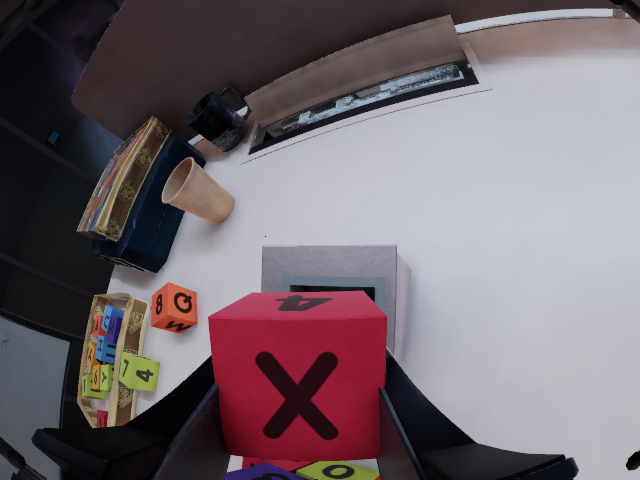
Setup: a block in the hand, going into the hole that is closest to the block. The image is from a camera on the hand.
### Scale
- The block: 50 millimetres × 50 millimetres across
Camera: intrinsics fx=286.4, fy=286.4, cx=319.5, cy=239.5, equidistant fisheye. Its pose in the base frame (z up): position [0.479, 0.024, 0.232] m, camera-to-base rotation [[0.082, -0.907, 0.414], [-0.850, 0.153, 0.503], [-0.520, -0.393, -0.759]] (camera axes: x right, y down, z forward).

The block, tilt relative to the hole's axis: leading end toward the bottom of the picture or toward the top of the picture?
Up
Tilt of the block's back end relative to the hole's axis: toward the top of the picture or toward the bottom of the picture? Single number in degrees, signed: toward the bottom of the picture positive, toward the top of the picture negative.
5
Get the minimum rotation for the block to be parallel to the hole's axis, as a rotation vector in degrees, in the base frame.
[-13, 6, -2]
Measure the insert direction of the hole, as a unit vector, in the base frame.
[0.31, 0.29, -0.91]
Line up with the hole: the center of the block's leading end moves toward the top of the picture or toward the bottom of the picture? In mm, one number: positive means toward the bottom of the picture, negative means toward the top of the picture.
-0.3
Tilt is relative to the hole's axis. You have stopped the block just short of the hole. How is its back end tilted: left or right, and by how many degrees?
Right, 13°
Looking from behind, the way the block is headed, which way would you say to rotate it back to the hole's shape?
Clockwise.
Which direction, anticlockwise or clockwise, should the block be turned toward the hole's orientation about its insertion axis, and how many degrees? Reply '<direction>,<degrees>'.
clockwise,2
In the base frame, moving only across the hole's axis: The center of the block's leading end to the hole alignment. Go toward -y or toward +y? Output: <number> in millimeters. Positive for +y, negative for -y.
-0.7
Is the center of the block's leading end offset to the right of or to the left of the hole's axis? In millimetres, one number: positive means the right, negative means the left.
-0.7
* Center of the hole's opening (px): (330,329)
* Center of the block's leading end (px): (308,345)
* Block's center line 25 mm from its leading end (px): (304,367)
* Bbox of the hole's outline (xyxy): [289, 284, 374, 372]
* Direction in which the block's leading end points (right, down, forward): [0.02, 0.04, 1.00]
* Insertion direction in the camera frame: [0.25, 0.12, 0.96]
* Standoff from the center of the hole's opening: 41.6 mm
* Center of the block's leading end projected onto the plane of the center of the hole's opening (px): (329,329)
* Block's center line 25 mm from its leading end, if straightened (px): (289,360)
